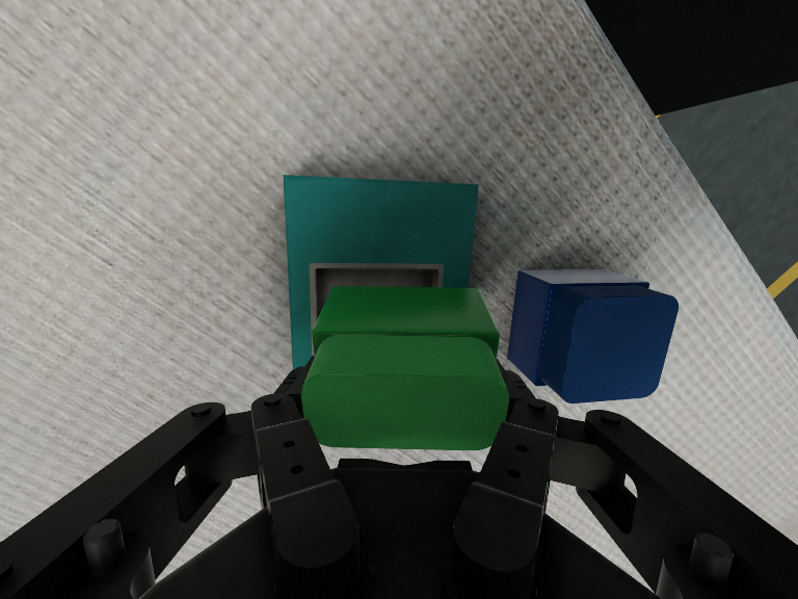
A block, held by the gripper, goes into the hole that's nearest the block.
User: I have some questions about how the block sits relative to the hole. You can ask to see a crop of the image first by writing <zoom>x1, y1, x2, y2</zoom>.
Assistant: <zoom>190, 170, 520, 500</zoom>
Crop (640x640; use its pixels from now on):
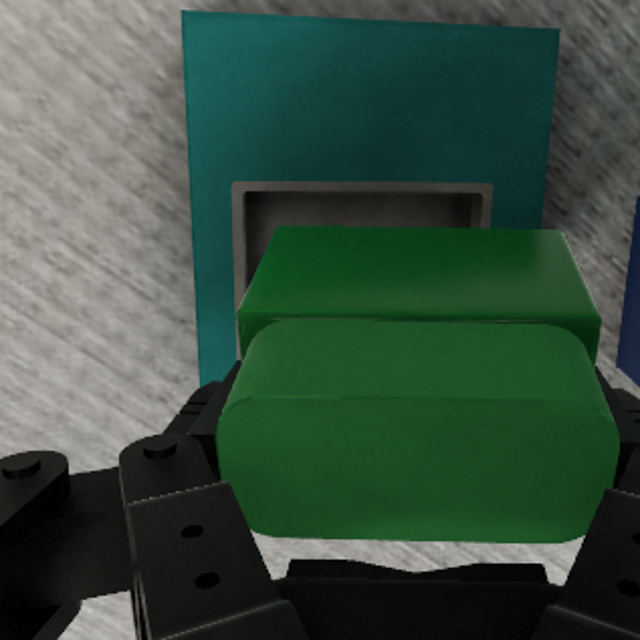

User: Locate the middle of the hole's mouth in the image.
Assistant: (363,304)

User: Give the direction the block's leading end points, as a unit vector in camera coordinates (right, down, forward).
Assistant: [0.02, -0.42, 0.91]

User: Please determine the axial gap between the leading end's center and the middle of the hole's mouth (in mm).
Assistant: 31.5

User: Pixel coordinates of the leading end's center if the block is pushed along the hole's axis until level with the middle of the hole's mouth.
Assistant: (396,302)

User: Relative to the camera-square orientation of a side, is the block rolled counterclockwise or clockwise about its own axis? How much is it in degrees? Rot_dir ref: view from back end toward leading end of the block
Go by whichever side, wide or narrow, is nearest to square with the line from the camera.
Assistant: 0 degrees

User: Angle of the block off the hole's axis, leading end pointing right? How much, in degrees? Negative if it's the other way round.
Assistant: 13

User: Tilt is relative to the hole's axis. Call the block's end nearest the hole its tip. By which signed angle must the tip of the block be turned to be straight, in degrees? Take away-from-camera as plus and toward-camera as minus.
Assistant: +5°

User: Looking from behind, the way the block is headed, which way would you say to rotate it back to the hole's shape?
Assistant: Clockwise.

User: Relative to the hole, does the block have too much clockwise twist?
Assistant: No.
